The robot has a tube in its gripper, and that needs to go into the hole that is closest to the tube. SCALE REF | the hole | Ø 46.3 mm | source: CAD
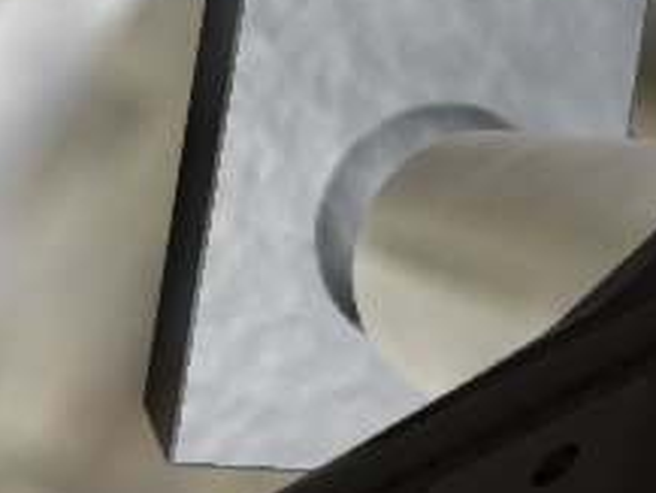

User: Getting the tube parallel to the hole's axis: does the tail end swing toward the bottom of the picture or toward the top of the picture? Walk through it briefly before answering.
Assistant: Leading end at [486, 267]
30 mm back along its center line: [542, 285]
If it were straight, that would be at [546, 310]
The difference has a component of 25.3 px toward the top of the picture
At about 6.54 px/mm, that's 25.3 / 6.54 = 3.9 mm
Its tail end leans asin(3.9 / 30) = 7° that way, so its leading end points toward the bottom of the picture
Answer: Down
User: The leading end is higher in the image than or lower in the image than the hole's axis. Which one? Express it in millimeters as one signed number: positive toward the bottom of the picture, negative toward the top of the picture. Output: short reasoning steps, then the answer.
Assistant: Leading end at [486, 267], hole at [439, 228]
Gap along the axis ≈ 29.3 mm
Pushed straight in, it lands at [437, 231]
Its miss has a component of 3.7 px toward the bottom of the picture
Scale that way ≈ 5.42 px/mm
Offset = 3.7 / 5.42 = 0.7 mm
Answer: 0.7
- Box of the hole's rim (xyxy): [314, 101, 558, 354]
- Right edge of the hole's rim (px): [559, 219]
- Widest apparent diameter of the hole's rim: 258 px
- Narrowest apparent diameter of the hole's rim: 238 px
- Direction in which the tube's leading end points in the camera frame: [-0.31, 0.08, 0.95]
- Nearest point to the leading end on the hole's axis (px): [487, 262]
